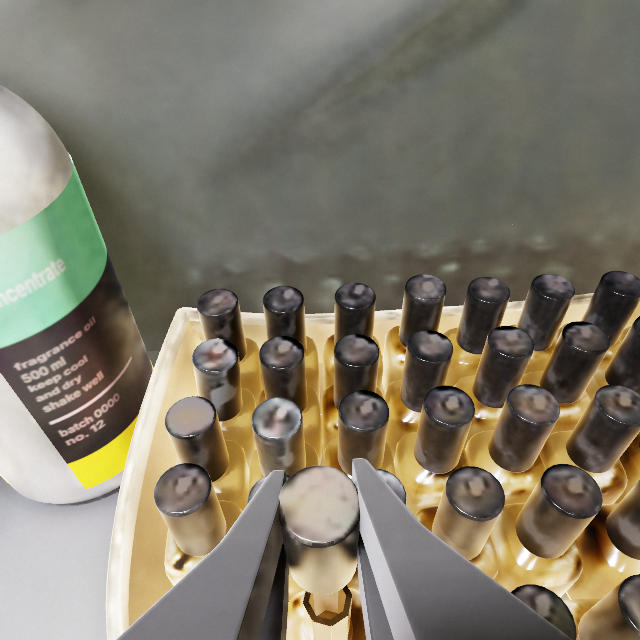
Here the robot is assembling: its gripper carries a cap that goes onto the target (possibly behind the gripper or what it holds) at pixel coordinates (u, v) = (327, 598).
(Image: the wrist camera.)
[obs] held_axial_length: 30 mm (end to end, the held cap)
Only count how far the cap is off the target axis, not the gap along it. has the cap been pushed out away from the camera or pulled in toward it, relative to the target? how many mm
pushed out away from the camera, 4.4 mm
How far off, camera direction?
4.4 mm too far from the camera.
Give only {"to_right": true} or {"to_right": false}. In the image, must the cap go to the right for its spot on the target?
{"to_right": true}
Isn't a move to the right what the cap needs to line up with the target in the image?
Yes
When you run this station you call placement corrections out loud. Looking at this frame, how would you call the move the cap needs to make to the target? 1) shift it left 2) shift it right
2
